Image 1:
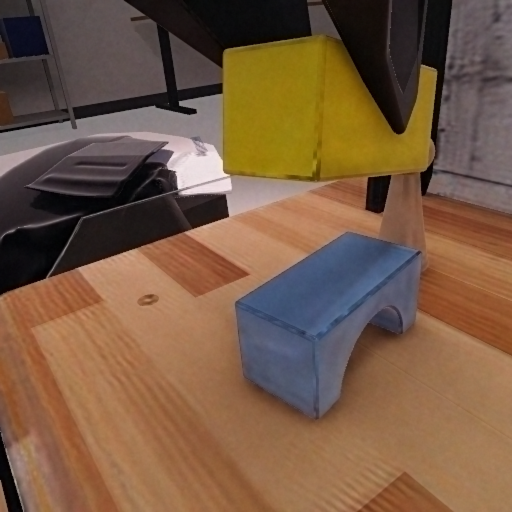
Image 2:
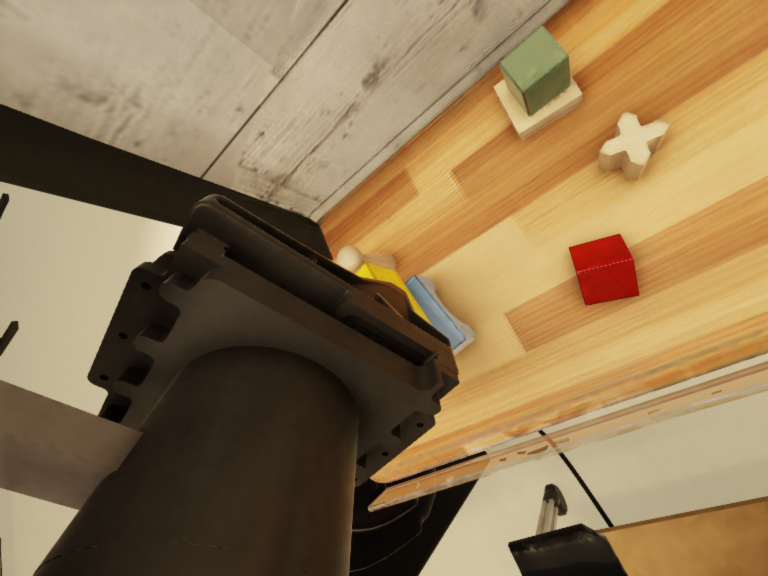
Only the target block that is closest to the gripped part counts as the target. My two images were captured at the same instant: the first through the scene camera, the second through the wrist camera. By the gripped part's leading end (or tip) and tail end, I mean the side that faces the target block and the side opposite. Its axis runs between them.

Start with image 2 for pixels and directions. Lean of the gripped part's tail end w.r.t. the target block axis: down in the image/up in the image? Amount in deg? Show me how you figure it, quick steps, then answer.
Leading end at [403, 319]
10 mm back along its center line: [393, 317]
If it were straight, that would be at [396, 319]
The difference has a component of 2.1 px up in the image
At about 1.65 px/mm, that's 2.1 / 1.65 = 1.3 mm
Its tail end leans asin(1.3 / 10) = 7° that way, so its leading end points down in the image
Answer: 7° up
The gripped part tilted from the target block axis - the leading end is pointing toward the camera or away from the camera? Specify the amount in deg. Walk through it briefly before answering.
Leading end at [403, 319]
10 mm back along its center line: [393, 317]
If it were straight, that would be at [396, 319]
The difference has a component of 2.9 px away from the camera
At about 1.44 px/mm, that's 2.9 / 1.44 = 2.0 mm
Its tail end leans asin(2.0 / 10) = 12° that way, so its leading end points toward the camera
Answer: 12° toward
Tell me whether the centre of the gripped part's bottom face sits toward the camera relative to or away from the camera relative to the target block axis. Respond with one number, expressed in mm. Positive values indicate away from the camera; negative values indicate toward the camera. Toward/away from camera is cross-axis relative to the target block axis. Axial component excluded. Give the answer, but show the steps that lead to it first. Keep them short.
Image 2: leading end at [403, 319], target block at [424, 318]
Image 1: leading end at [334, 172], target block at [334, 273]
Let g be the gap along the axis, d the offset away from image 2's camera, and s the offset downward in image 2
s ≈ 0.2 mm
In image 2 it looks 12.9 mm out along the axis: 0.41 g + 0.91 d = 12.9
In image 1 it looks 28.2 mm out along the axis: 0.87 g + 0.47 d - 0.15 s = 28.2
Solving: g = 32.8 mm, d = -0.6 mm
Answer: -0.6
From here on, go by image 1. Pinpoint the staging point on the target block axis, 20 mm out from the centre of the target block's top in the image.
[334, 214]
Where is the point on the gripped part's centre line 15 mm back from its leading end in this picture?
[337, 116]
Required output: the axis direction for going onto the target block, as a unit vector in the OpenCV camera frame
[0.08, 0.89, 0.46]
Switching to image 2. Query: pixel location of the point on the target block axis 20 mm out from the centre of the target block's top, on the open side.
[411, 318]
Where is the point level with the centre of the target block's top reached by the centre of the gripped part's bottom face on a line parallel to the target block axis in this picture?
[424, 318]
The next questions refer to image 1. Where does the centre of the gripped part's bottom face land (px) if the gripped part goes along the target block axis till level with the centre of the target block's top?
[334, 274]
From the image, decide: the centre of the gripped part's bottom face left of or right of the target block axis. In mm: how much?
0.0 mm
